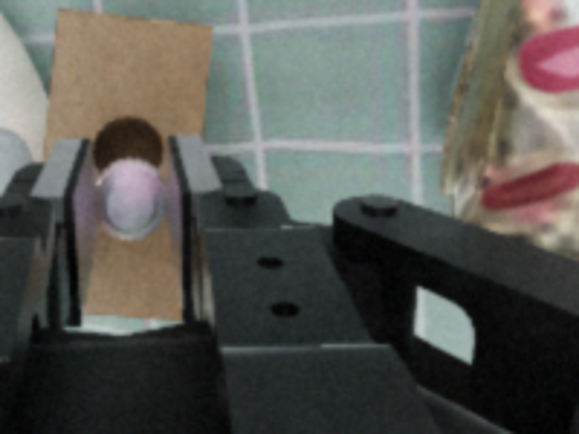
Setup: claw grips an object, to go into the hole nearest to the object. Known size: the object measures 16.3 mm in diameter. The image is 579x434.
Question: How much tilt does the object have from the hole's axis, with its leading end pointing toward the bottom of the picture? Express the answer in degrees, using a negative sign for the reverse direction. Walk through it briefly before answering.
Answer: Leading end at (130, 193)
20 mm back along its center line: (130, 204)
If it were straight, that would be at (131, 205)
The difference has a component of 1.0 px toward the top of the picture
At about 5.15 px/mm, that's 1.0 / 5.15 = 0.2 mm
Its back end leans asin(0.2 / 20) = 1° that way, so its leading end points toward the bottom of the picture
So: 1
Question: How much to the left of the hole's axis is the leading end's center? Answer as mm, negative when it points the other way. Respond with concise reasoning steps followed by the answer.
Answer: Leading end at (130, 193), hole at (128, 155)
Gap along the axis ≈ 15.8 mm
Pushed straight in, it lands at (130, 186)
Its miss has a component of 1.9 px to the right
Scale that way ≈ 4.09 px/mm
Offset = 1.9 / 4.09 = 0.5 mm
So: -0.5
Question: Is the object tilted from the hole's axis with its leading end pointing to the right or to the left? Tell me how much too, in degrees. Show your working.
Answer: Leading end at (130, 193)
20 mm back along its center line: (130, 204)
If it were straight, that would be at (131, 205)
The difference has a component of 0.7 px to the left
At about 5.19 px/mm, that's 0.7 / 5.19 = 0.1 mm
Its back end leans asin(0.1 / 20) = 0° that way
So: 0 deg
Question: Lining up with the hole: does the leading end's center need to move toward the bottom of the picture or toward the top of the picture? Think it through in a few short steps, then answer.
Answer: Leading end at (130, 193), hole at (128, 155)
Gap along the axis ≈ 15.8 mm
Pushed straight in, it lands at (130, 186)
Its miss has a component of 31.8 px toward the bottom of the picture
Scale that way ≈ 4.06 px/mm
Offset = 31.8 / 4.06 = 7.8 mm
So: up
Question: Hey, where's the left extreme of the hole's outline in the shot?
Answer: (89, 155)
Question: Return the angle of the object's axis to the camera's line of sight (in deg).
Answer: 6 deg
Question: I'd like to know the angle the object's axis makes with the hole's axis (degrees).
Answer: 1 deg
